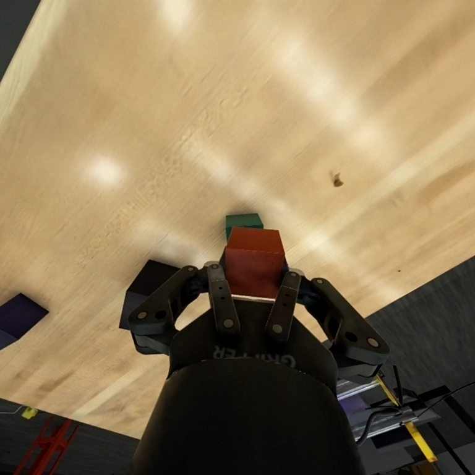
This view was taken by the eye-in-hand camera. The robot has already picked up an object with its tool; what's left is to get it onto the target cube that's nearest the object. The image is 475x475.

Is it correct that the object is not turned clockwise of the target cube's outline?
No

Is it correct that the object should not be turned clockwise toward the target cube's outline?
Yes

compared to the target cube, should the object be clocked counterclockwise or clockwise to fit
counterclockwise

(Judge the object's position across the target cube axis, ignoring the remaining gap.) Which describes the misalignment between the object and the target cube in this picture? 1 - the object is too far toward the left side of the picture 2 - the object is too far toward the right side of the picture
2

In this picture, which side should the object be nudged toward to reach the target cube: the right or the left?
It should be nudged toward the left.

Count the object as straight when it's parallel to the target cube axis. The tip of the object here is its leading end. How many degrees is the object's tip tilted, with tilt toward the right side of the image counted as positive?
9°

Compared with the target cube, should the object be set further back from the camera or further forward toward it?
Further forward

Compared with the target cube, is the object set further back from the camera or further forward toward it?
Further back
